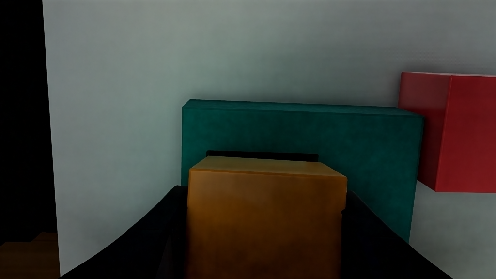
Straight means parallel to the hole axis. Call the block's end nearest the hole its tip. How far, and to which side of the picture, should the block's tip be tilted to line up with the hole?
2° to the left
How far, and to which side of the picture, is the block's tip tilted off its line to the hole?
2° to the right
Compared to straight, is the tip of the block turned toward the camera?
No
